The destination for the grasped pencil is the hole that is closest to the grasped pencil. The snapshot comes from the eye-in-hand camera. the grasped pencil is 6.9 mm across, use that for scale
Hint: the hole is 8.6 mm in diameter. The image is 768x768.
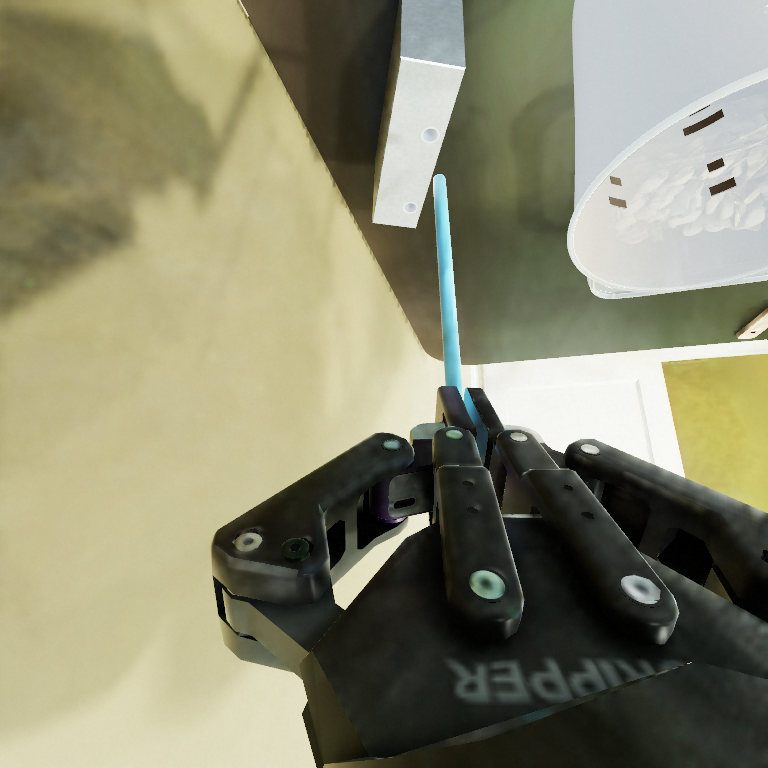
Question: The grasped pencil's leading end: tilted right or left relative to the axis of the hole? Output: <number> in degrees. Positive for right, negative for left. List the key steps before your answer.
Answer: Leading end at (439, 178)
50 mm back along its center line: (443, 245)
If it were straight, that would be at (440, 254)
The difference has a component of 3.5 px right
At about 2.01 px/mm, that's 3.5 / 2.01 = 1.7 mm
Its rear end leans asin(1.7 / 50) = 2° that way, so its leading end points left
Answer: -2
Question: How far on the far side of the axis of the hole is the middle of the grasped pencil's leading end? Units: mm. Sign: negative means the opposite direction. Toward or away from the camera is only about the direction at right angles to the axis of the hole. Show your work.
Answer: Leading end at (439, 178), hole at (430, 135)
Gap along the axis ≈ 27.6 mm
Pushed straight in, it lands at (438, 141)
Its miss has a component of 6.9 px away from the camera
Scale that way ≈ 1.53 px/mm
Offset = 6.9 / 1.53 = 4.5 mm
Answer: +4.5
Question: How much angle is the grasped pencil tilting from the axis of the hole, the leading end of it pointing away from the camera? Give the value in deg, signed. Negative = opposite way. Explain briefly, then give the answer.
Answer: If it were straight, the grasped pencil would be seen about 45° from end-on
It's seen about 37° from end-on
Its rear end leans 45 - 37 = 8° toward the camera, so its leading end points away from the camera
Answer: +8
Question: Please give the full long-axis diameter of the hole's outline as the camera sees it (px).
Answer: 15 px
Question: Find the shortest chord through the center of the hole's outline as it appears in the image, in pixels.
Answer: 13 px
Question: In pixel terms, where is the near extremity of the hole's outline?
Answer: (430, 128)
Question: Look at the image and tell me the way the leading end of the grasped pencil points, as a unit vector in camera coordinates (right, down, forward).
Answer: [0.01, -0.88, 0.47]
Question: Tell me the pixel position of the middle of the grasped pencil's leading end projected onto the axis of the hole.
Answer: (430, 172)
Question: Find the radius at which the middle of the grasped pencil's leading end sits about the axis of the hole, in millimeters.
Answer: 6.4 mm
